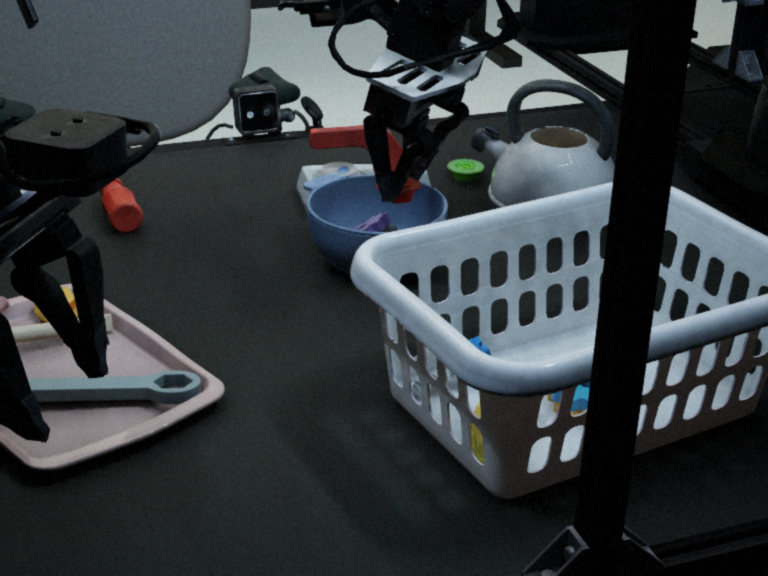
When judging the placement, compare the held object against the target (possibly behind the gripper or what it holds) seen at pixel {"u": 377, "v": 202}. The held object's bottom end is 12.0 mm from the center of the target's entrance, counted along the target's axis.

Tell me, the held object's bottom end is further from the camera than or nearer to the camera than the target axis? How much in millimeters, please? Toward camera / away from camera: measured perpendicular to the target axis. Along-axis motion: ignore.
Nearer, 15.2 mm

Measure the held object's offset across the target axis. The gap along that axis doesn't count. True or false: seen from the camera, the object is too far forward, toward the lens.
True

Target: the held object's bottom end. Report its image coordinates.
[398, 197]

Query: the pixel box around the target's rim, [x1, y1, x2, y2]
[310, 176, 444, 231]

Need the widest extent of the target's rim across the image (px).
134 px

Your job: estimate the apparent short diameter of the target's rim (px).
55 px

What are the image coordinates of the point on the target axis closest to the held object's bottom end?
[377, 189]

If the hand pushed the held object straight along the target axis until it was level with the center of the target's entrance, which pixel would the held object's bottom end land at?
[398, 210]
